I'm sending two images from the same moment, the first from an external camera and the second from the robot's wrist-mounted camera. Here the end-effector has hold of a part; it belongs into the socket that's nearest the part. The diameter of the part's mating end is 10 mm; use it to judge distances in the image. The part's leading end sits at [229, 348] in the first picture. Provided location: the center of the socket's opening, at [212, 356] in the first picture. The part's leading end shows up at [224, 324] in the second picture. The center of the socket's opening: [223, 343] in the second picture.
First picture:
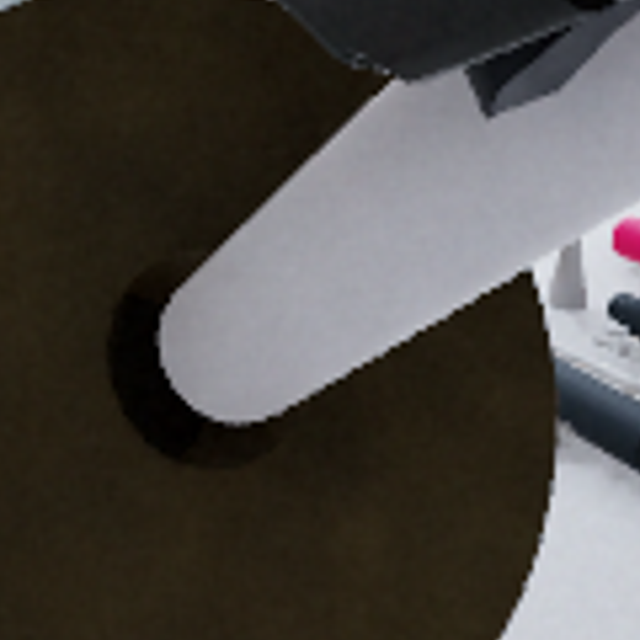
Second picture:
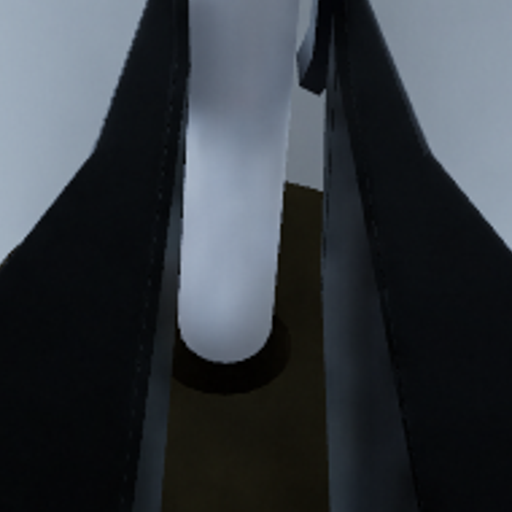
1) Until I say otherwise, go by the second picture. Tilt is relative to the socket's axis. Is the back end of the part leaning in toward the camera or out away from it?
toward

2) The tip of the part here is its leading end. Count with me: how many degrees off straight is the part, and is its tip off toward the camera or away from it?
9 degrees, away from the camera.

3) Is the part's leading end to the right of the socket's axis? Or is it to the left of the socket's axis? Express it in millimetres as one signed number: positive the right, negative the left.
0

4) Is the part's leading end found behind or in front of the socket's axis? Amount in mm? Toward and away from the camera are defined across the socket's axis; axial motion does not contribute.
0 mm
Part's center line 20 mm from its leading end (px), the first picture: [374, 237]
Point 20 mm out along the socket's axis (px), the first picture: [364, 308]
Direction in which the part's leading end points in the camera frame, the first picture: [-0.28, 0.41, 0.87]
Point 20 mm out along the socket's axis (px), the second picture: [229, 208]
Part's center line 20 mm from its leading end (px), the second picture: [232, 209]
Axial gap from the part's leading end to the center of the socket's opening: 3 mm
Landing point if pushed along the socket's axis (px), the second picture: [223, 344]
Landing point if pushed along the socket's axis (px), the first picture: [211, 354]

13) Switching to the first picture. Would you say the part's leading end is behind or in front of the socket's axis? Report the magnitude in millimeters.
0 mm
